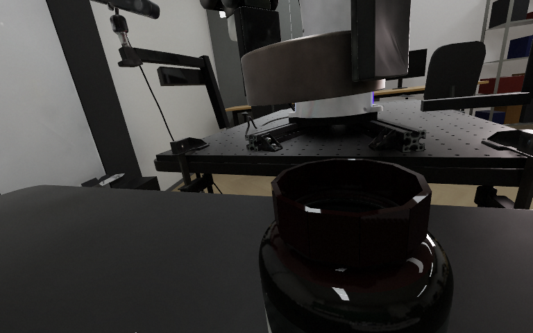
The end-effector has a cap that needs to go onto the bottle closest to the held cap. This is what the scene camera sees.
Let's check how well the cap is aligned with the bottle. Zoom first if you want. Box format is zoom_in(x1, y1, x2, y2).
zoom_in(210, 10, 500, 300)
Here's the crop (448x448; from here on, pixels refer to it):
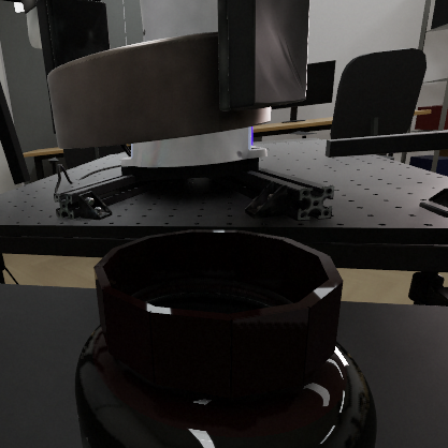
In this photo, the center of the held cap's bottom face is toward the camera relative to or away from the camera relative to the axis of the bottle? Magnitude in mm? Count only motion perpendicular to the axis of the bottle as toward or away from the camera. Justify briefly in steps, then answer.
Leading end at (157, 134), bottle at (205, 261)
Gap along the axis ≈ 26.3 mm
Pushed straight on, it lands at (162, 227)
Its miss has a component of 34.4 px away from the camera
Scale that way ≈ 1.25 px/mm
Offset = 34.4 / 1.25 = 27.5 mm
=> away, 27.5 mm
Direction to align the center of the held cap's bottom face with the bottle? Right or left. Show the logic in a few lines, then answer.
Leading end at (157, 134), bottle at (205, 261)
Gap along the axis ≈ 26.3 mm
Pushed straight on, it lands at (162, 227)
Its miss has a component of 40.7 px left
Scale that way ≈ 4.06 px/mm
Offset = 40.7 / 4.06 = 10.0 mm
=> right
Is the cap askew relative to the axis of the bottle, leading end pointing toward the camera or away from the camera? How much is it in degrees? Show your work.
If it were straight, the cap would be seen about 88° from end-on
It's seen about 88° from end-on
Its tail end leans 88 - 88 = 0°
=> 0°
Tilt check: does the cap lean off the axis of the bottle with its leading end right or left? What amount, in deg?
right, 1°
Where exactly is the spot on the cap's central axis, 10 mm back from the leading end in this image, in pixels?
(155, 95)
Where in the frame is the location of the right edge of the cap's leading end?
(267, 120)
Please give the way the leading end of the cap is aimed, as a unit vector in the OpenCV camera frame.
[0.13, 0.94, 0.31]
